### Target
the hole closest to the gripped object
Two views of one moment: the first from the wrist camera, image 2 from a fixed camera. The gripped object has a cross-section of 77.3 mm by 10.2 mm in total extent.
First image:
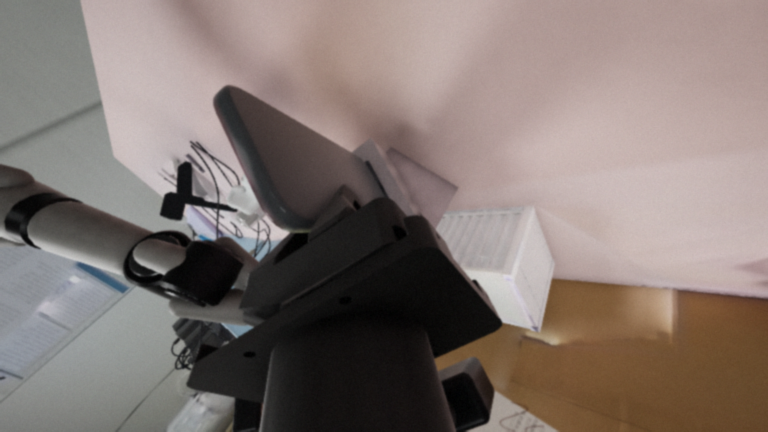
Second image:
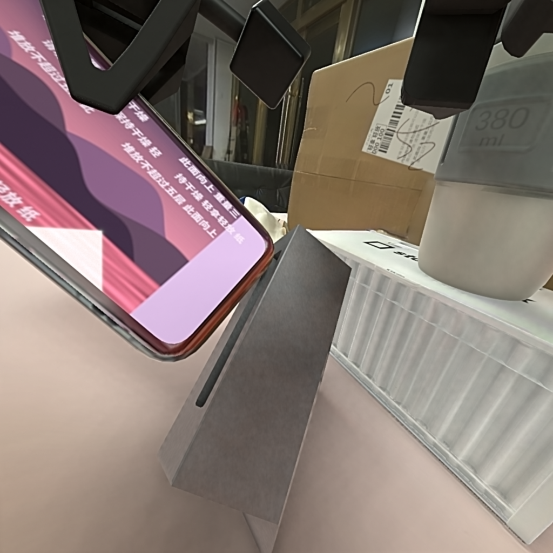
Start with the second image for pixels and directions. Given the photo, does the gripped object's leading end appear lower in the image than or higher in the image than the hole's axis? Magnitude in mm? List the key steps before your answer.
Leading end at (236, 303), hole at (244, 315)
Gap along the axis ≈ 6.2 mm
Pushed straight in, it lands at (247, 310)
Its miss has a component of 6.1 px up in the image
Scale that way ≈ 2.25 px/mm
Offset = 6.1 / 2.25 = 2.7 mm
=> Higher, 2.7 mm

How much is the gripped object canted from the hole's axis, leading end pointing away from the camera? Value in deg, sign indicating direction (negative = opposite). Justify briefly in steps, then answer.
If it were straight, the gripped object would be seen about 77° from end-on
It's seen about 81° from end-on
Its tail end leans 81 - 77 = 4° away from the camera, so its leading end points towards the camera
=> -4

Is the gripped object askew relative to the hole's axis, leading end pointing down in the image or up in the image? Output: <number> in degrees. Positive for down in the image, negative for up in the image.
10
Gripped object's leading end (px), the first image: (377, 192)
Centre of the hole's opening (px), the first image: (379, 192)
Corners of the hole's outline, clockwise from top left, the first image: (359, 165), (368, 159), (401, 221), (391, 227)
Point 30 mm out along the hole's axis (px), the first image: (366, 183)
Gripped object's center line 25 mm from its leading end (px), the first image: (368, 189)
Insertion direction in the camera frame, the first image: [0.40, 0.19, 0.90]
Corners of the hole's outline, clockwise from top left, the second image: (271, 256), (283, 248), (202, 408), (194, 404)
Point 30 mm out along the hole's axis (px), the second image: (186, 278)
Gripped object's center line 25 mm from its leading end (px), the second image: (195, 263)
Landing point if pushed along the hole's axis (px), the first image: (380, 194)

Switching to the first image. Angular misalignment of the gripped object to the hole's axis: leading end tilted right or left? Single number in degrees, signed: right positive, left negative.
-4
